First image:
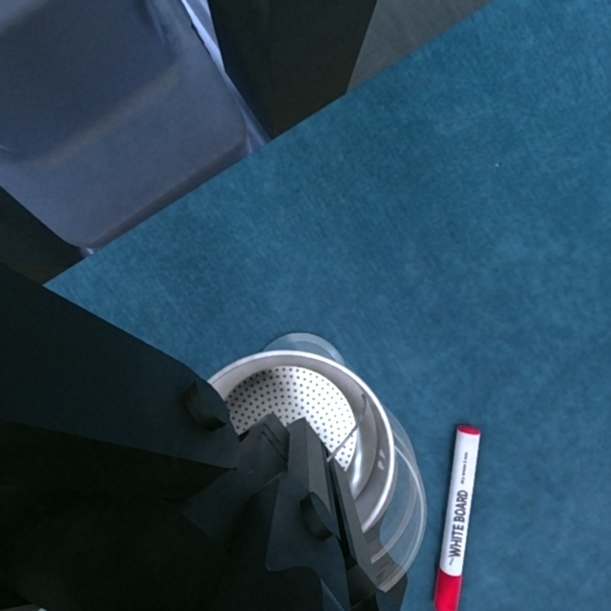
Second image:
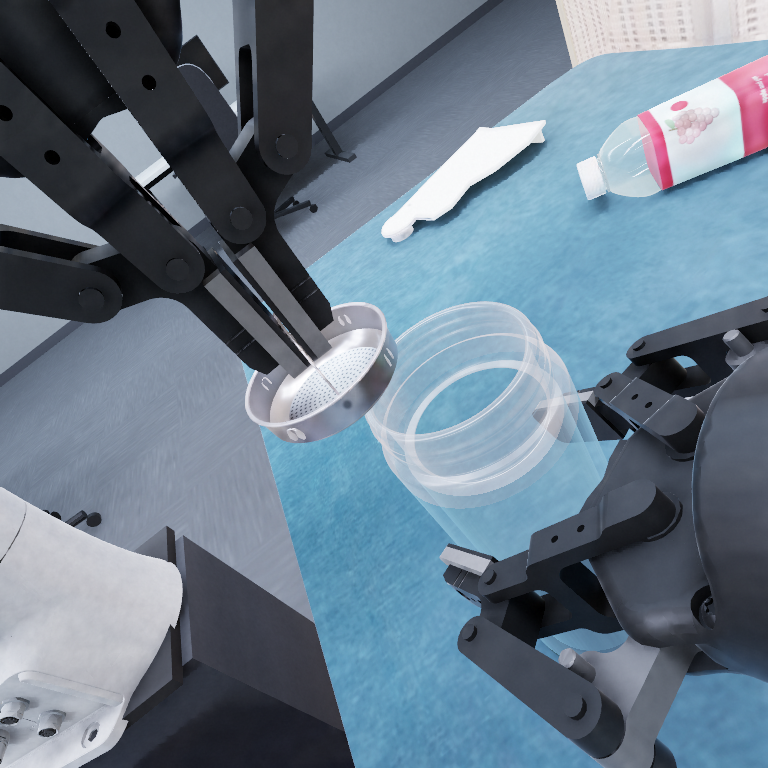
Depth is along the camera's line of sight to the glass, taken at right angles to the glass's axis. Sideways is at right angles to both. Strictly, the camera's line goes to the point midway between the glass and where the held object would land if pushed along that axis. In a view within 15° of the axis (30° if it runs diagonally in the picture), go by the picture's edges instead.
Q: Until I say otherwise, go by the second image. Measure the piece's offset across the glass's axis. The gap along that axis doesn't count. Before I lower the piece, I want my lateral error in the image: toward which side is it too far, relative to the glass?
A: The left.
